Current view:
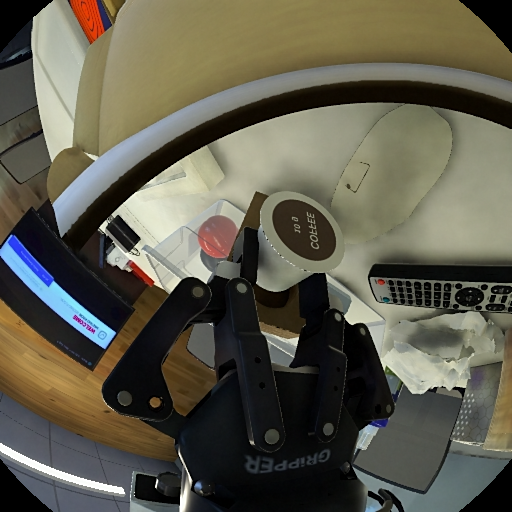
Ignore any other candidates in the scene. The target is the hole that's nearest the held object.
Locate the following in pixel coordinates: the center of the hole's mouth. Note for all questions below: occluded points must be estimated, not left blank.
(274, 280)
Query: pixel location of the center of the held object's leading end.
(271, 266)
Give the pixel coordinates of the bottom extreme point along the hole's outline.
(274, 308)
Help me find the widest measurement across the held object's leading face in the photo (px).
55 px
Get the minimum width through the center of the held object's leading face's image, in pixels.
44 px
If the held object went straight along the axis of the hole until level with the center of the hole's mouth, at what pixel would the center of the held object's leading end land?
(264, 276)
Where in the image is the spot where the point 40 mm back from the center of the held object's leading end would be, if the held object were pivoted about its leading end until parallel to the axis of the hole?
(291, 237)
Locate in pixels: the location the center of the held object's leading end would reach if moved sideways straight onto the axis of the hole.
(282, 270)
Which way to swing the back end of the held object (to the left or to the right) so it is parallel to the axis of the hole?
Left
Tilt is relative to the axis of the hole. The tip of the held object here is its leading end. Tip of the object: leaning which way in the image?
Left
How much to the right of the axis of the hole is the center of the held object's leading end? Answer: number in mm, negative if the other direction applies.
-8
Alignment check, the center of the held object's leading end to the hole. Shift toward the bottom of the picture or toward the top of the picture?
Down
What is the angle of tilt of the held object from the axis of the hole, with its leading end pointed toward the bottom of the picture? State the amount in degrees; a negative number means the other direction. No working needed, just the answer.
6
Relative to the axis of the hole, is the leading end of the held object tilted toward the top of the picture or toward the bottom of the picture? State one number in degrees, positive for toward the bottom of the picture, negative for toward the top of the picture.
6
